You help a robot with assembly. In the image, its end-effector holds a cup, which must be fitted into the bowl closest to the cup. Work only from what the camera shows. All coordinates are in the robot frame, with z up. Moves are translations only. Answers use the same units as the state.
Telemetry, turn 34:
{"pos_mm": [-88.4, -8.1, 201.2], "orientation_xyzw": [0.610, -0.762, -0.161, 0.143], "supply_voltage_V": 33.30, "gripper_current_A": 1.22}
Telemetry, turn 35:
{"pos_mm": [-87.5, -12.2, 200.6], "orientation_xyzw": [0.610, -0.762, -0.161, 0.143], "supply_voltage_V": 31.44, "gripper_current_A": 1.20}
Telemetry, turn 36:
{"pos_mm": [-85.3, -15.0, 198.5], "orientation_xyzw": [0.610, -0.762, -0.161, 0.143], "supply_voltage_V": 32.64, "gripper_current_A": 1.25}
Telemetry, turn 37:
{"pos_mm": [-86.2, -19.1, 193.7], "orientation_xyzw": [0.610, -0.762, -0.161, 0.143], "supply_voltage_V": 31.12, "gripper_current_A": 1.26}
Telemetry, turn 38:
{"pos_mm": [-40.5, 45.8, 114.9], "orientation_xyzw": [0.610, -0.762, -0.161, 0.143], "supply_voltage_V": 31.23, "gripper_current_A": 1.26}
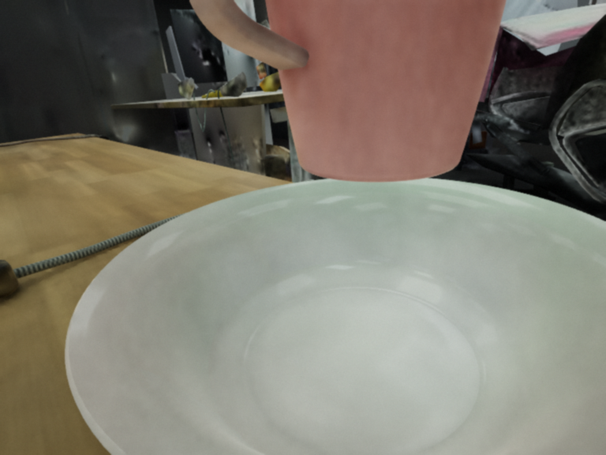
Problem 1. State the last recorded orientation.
[0.610, -0.762, -0.161, 0.143]
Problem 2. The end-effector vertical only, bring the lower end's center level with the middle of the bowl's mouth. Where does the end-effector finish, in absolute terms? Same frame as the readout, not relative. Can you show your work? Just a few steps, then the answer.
Now at [-40.5, 45.8, 114.9]
Move by [0.0, 0.0, -22.1]
x: -40.5 + 0.0 = -40.5
y: 45.8 + 0.0 = 45.8
z: 114.9 - 22.1 = 92.8
Final answer: [-40.5, 45.8, 92.8]
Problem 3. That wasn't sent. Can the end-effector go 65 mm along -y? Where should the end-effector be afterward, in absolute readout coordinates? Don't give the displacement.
[-40.5, -19.2, 114.9]
